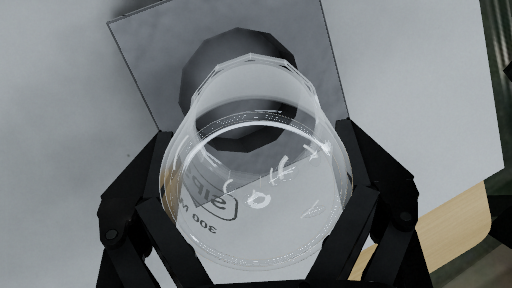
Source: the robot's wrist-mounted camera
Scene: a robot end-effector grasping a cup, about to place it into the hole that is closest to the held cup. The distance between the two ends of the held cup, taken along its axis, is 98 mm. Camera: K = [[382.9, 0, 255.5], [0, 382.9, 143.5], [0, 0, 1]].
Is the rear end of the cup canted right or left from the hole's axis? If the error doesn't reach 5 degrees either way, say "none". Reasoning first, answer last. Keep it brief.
Leading end at (255, 118)
50 mm back along its center line: (255, 148)
If it were straight, that would be at (284, 146)
The difference has a component of 27.6 px left
At about 2.01 px/mm, that's 27.6 / 2.01 = 13.7 mm
Its rear end leans asin(13.7 / 50) = 16° that way, so its leading end points right
Answer: Left
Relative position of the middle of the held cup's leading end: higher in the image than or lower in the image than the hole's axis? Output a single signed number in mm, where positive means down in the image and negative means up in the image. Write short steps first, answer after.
Leading end at (255, 118), hole at (242, 93)
Gap along the axis ≈ 10.8 mm
Pushed straight in, it lands at (250, 113)
Its miss has a component of 20.5 px down in the image
Scale that way ≈ 1.59 px/mm
Offset = 20.5 / 1.59 = 12.9 mm
Answer: 12.9
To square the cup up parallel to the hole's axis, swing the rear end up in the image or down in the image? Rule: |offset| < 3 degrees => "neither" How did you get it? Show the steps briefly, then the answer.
Leading end at (255, 118)
50 mm back along its center line: (255, 148)
If it were straight, that would be at (284, 146)
The difference has a component of 0.9 px down in the image
At about 1.97 px/mm, that's 0.9 / 1.97 = 0.5 mm
Its rear end leans asin(0.5 / 50) = 1° that way, so its leading end points up in the image
Answer: neither
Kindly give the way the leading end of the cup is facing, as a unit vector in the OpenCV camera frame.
[0.00, -0.35, 0.94]
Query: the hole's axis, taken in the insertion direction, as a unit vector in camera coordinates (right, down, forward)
[-0.28, -0.33, 0.90]
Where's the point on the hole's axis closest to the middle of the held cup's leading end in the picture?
(247, 97)
